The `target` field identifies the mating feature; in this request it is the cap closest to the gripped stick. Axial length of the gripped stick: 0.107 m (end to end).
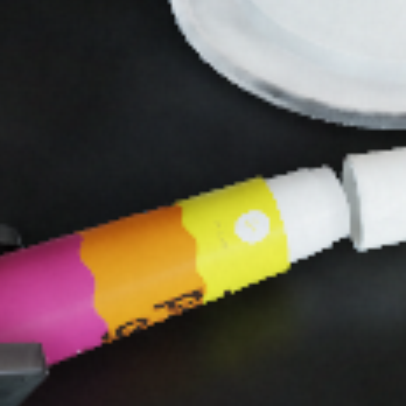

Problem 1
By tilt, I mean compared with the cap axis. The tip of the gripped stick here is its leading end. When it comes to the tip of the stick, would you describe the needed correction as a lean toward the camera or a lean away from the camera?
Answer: Toward
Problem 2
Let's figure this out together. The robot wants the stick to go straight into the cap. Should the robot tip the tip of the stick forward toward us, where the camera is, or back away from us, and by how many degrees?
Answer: Forward toward us, 10 degrees.
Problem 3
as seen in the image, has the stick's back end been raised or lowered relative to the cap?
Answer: it's been lowered.
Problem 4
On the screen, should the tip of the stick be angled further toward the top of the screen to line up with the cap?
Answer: No
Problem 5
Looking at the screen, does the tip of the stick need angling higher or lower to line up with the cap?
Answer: Lower
